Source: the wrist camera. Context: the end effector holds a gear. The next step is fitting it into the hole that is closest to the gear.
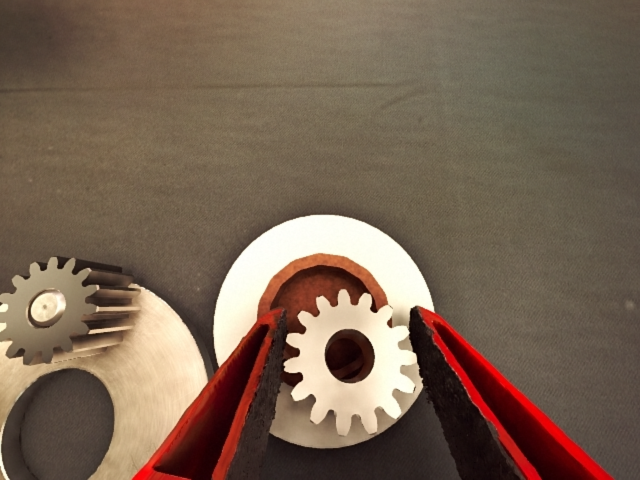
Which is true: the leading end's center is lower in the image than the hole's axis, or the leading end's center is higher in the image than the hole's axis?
lower

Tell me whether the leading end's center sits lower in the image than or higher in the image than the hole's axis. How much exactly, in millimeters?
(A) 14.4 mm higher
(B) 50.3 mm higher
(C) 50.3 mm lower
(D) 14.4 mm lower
D

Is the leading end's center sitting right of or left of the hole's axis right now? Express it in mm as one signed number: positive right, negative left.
8.6

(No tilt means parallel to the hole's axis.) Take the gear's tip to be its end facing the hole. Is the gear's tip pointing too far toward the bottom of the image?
Yes

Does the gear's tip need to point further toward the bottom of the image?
No

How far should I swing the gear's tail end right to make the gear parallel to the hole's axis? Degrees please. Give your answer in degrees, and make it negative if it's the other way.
-0.2

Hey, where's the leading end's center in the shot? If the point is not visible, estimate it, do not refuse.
x=344, y=358

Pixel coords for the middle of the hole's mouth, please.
x=323, y=319

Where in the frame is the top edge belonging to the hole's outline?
x=323, y=264

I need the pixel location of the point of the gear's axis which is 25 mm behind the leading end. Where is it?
x=349, y=354

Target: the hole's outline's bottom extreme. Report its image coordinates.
x=323, y=380

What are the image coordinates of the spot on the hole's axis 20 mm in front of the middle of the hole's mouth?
x=322, y=322

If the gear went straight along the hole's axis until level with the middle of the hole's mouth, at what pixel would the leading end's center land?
x=344, y=355

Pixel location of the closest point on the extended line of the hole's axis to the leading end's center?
x=323, y=320

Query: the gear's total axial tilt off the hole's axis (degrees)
12.6°
